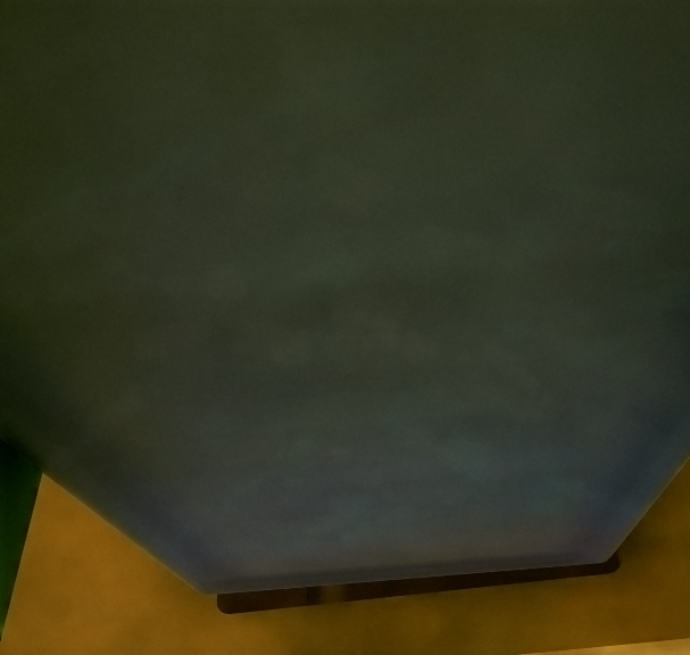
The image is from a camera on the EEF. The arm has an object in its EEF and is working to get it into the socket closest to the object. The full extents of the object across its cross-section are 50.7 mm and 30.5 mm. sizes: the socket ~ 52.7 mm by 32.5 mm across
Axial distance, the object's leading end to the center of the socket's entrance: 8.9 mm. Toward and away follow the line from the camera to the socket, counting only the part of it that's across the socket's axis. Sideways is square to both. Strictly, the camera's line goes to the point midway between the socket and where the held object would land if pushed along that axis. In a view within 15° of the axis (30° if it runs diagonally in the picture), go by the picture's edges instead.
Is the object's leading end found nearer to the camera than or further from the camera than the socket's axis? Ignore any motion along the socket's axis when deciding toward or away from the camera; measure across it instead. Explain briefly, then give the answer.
Leading end at [397, 460], socket at [412, 479]
Gap along the axis ≈ 8.9 mm
Pushed straight in, it lands at [412, 492]
Its miss has a component of 11.5 px nearer to the camera
Scale that way ≈ 6.43 px/mm
Offset = 11.5 / 6.43 = 1.8 mm
=> nearer
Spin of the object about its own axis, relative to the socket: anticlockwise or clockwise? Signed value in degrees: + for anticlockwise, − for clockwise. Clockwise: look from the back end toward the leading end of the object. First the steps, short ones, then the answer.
Across its leading end, its midline runs from [198, 475] to [594, 444]
Matched to the socket, that would run from [198, 469] to [595, 450]
So it's rolled about 2° anticlockwise
=> 2
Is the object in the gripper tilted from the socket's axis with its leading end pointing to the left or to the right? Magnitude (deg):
5 degrees left
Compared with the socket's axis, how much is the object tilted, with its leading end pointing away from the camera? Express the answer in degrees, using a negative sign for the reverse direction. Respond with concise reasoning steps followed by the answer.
If it were straight, the object would be seen about 32° from end-on
It's seen about 17° from end-on
Its back end leans 32 - 17 = 15° nearer to the camera, so its leading end points further from the camera
=> 15
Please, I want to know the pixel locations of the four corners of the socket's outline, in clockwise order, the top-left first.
[239, 404], [591, 355], [624, 572], [215, 615]
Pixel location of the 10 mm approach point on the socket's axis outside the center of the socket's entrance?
[395, 442]
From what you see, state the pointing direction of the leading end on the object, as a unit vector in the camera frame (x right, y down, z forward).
[0.00, 0.42, 0.91]
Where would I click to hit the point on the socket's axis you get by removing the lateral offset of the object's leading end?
[397, 447]
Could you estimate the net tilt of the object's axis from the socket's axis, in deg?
17
